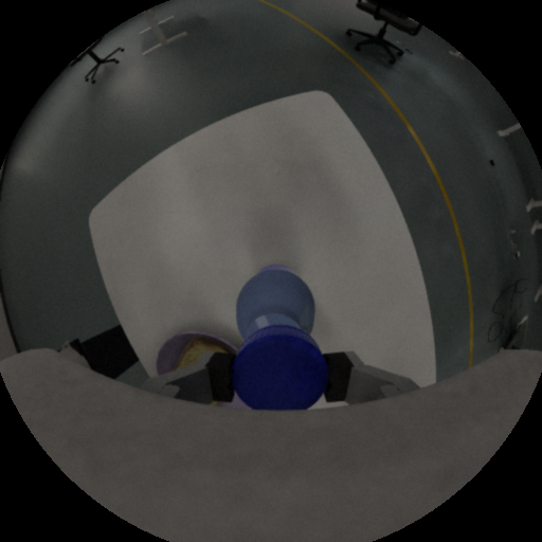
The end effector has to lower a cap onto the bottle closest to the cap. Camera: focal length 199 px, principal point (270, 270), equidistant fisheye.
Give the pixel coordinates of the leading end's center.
(279, 363)
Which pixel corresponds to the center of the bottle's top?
(275, 340)
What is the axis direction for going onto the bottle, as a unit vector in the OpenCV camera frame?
[0.02, -0.07, 1.00]
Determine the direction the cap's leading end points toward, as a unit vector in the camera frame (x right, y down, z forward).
[0.04, 0.06, 1.00]
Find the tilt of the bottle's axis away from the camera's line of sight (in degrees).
24
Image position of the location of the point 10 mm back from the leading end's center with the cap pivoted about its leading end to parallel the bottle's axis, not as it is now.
(279, 375)
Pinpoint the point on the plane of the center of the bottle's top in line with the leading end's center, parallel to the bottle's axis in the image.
(278, 343)
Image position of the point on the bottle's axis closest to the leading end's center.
(274, 360)
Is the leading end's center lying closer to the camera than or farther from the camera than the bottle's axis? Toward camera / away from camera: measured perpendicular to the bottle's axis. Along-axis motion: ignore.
farther
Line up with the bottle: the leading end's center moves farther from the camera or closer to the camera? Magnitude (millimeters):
1.9 mm closer
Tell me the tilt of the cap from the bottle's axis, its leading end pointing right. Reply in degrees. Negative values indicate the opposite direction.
1
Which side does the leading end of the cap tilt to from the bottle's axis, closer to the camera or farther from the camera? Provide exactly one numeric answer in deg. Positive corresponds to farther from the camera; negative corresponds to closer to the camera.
8
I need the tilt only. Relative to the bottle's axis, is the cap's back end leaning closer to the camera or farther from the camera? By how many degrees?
8 degrees closer
